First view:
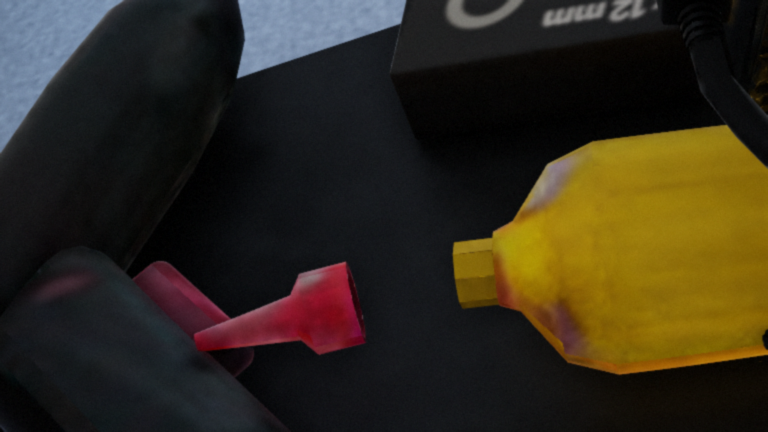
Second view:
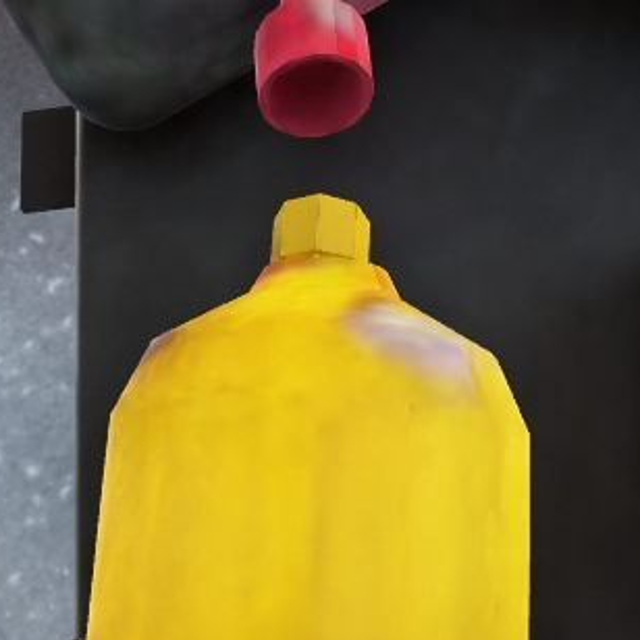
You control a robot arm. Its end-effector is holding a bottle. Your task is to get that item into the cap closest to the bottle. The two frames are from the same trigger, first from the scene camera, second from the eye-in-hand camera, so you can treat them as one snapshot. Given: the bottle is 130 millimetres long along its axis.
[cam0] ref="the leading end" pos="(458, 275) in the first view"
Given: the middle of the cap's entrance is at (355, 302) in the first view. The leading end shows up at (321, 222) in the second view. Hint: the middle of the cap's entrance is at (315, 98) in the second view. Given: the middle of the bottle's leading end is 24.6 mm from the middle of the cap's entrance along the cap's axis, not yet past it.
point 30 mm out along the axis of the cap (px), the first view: (482, 273)
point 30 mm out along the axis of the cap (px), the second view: (327, 258)
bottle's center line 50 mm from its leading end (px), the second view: (300, 536)
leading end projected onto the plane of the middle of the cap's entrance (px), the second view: (312, 90)
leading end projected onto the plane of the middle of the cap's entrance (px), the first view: (353, 299)

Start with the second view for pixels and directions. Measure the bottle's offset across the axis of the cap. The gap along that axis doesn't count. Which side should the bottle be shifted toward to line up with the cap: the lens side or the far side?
the far side

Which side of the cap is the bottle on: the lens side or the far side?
the lens side

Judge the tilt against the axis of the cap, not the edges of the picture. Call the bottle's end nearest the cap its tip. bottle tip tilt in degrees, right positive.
7

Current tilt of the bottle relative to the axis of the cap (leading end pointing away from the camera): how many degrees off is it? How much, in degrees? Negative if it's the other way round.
0

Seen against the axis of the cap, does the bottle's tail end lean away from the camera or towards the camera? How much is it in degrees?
0 deg

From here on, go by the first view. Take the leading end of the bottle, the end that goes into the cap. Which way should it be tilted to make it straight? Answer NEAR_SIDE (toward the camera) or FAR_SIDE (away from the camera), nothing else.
NEAR_SIDE

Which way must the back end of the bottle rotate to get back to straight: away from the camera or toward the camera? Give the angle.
Away from the camera, 5°

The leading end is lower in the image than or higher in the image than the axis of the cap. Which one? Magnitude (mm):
higher, 0.8 mm

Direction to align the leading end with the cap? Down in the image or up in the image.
down
